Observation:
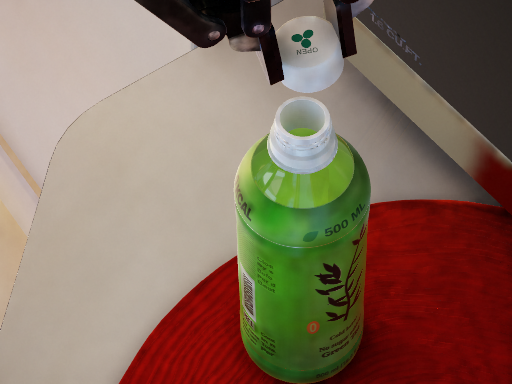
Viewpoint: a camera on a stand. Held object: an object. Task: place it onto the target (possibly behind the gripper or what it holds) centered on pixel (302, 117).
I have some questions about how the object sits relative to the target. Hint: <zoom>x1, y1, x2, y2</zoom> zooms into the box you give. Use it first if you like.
<zoom>210, 0, 370, 160</zoom>
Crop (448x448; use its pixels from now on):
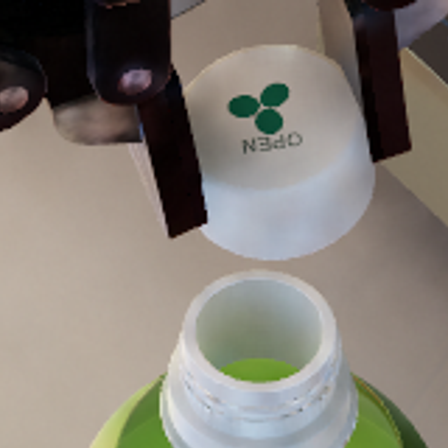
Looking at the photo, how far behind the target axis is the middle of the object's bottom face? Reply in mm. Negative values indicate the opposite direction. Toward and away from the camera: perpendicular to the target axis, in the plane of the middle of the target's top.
+3
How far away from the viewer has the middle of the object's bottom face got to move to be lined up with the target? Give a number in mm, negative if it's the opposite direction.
-3
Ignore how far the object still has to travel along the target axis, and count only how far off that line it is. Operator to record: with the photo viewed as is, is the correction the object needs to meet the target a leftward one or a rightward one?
Leftward
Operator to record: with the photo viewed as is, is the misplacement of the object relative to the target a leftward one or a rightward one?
Rightward
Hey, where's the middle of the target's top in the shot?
[259, 330]
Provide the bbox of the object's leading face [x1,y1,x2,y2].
[184, 107, 376, 263]
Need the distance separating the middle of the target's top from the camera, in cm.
73.0 cm
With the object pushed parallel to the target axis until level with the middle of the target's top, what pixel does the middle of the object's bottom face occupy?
[278, 314]
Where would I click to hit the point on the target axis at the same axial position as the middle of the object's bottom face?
[260, 201]
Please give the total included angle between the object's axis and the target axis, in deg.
7
